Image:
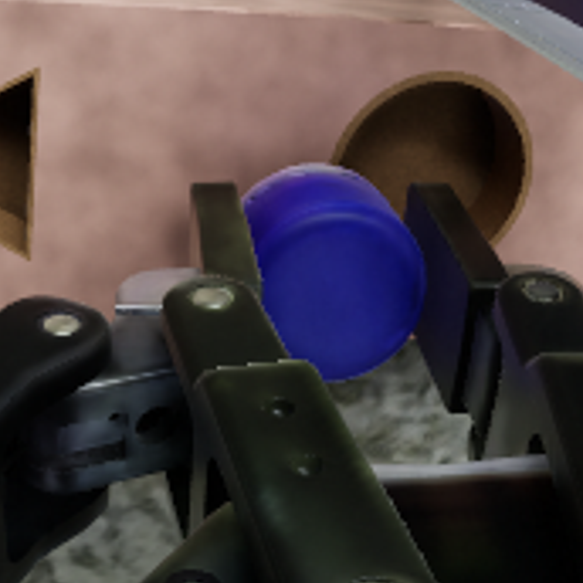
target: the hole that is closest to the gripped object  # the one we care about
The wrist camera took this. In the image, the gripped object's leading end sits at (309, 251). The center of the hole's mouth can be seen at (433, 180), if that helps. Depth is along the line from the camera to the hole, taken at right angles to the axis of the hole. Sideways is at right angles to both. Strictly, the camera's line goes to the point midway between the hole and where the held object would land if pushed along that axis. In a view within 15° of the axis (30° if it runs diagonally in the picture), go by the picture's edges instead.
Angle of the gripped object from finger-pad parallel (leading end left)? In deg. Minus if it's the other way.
2
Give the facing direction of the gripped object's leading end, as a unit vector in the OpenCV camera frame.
[0.01, -0.25, 0.97]
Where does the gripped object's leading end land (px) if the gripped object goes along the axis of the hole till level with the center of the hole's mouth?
(303, 239)
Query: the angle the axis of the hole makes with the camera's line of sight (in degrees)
31°
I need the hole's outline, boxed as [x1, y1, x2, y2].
[335, 80, 524, 273]
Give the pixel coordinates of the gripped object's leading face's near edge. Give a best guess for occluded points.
(255, 184)
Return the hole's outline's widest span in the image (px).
205 px
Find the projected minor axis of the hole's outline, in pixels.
174 px
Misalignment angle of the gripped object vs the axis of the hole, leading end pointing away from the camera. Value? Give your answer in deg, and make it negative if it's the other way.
6
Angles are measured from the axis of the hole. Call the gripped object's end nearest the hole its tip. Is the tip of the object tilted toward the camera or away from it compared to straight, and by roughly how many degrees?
Away from the camera, 6°
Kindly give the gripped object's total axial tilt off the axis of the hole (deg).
6°
